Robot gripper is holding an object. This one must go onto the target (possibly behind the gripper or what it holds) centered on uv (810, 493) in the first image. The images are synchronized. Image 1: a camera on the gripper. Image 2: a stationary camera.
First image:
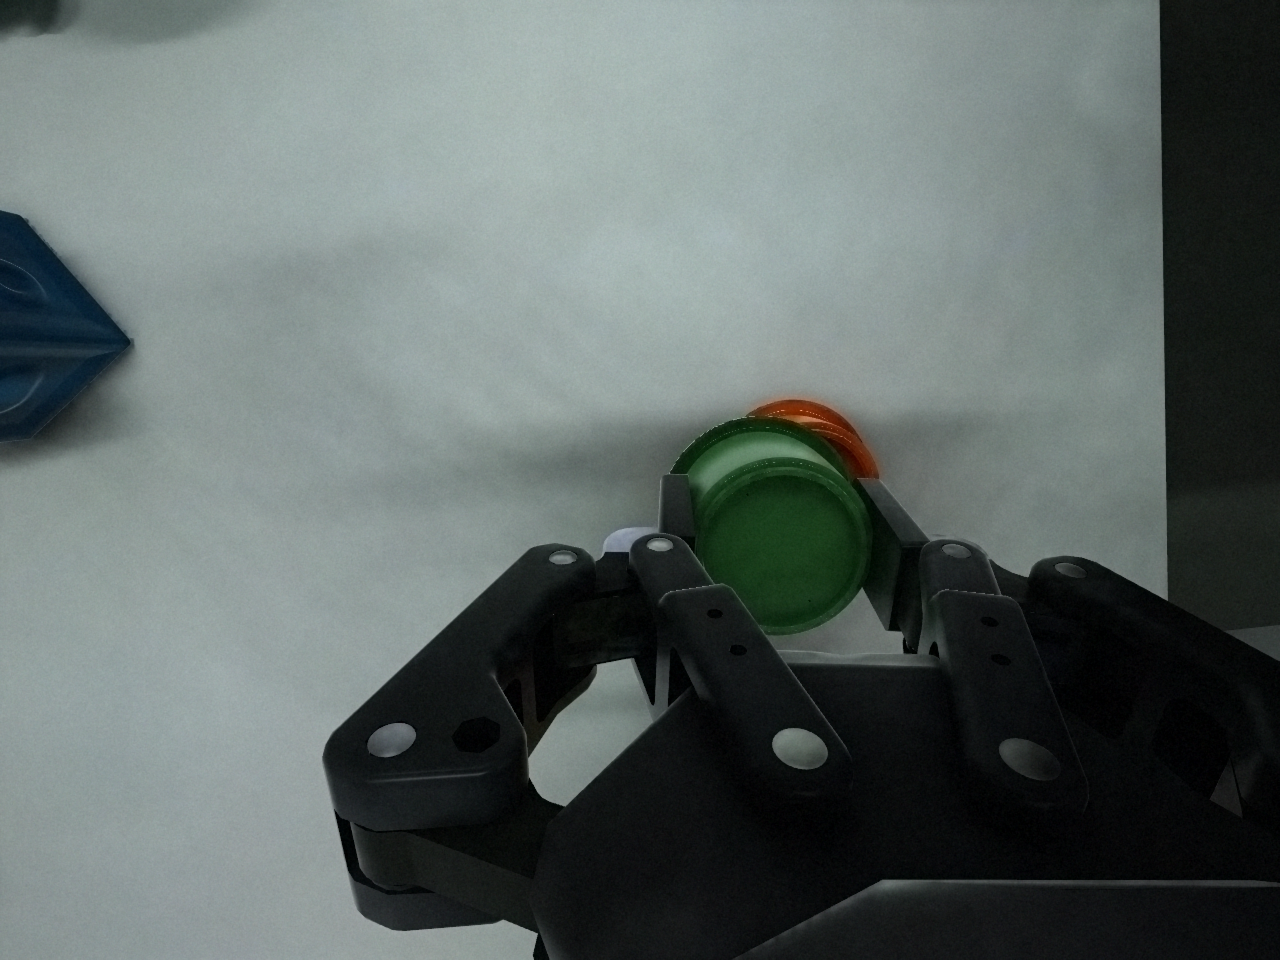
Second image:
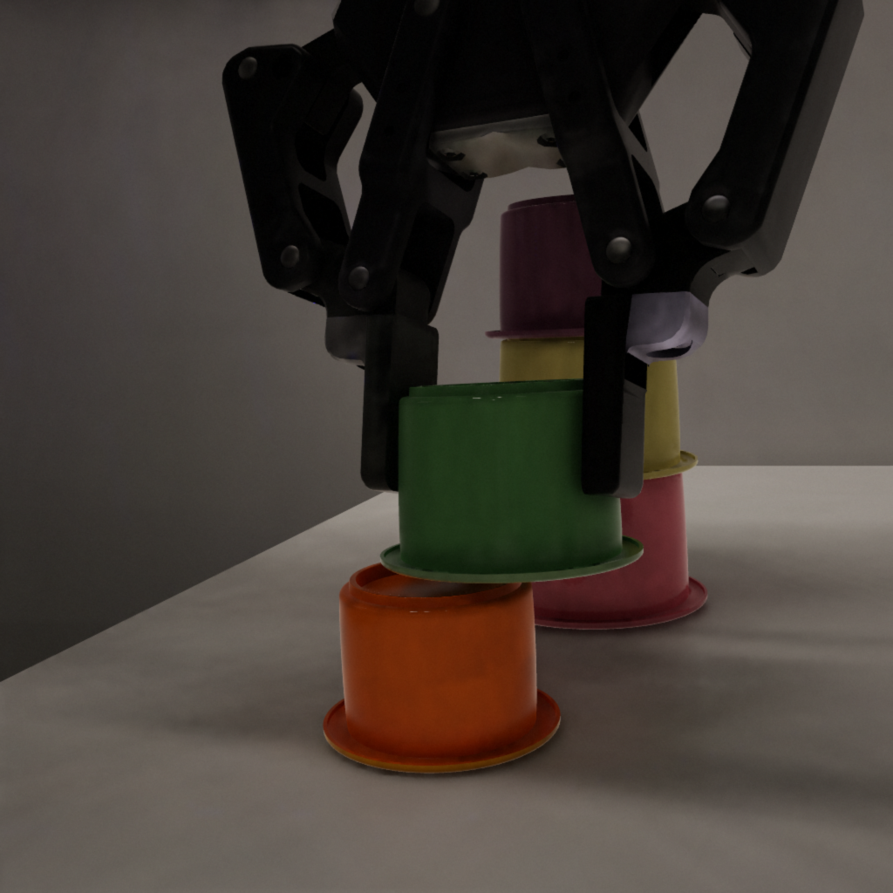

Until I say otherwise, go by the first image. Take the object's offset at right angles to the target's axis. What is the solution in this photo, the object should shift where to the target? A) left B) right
B
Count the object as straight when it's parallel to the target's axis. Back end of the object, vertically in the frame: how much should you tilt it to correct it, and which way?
2.7°, up
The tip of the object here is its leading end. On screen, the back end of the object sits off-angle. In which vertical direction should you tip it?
Up
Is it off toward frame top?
No
